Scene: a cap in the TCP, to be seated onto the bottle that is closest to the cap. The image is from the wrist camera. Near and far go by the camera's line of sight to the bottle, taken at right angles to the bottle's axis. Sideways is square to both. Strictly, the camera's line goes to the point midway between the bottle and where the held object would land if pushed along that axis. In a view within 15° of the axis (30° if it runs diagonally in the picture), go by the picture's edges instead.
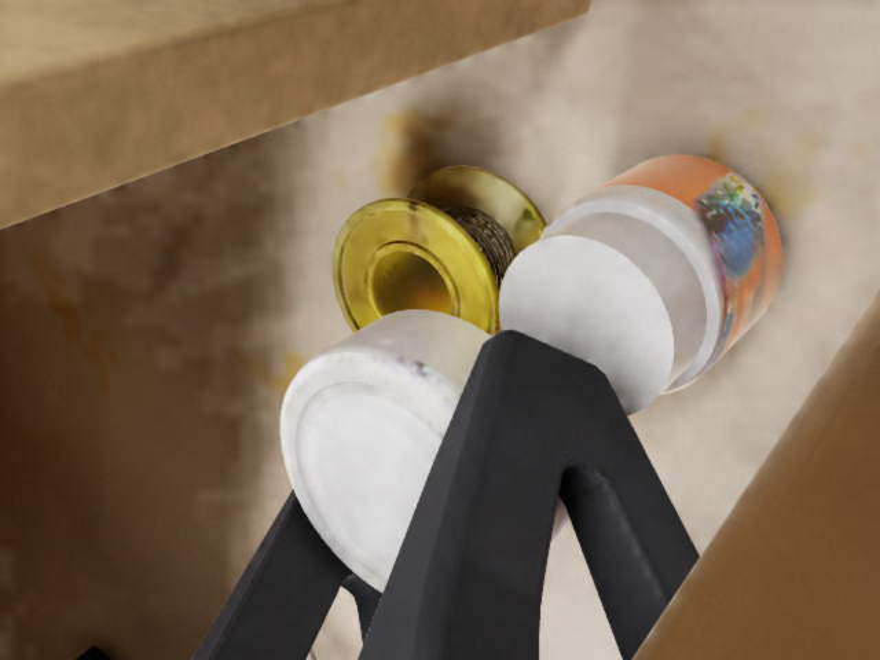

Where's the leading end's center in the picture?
[453, 437]
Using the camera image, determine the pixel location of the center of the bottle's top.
[582, 329]
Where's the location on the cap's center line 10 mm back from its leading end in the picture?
[403, 481]
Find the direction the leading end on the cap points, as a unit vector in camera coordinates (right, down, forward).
[0.55, -0.39, 0.73]
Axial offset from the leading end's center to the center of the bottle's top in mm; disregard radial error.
21.0 mm
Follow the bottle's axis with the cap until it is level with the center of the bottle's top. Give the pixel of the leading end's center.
[540, 362]
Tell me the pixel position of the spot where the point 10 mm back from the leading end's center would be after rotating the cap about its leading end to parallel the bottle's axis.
[403, 480]
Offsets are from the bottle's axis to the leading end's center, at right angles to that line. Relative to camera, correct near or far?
Near
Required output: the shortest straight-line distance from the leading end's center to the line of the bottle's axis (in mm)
8.5 mm
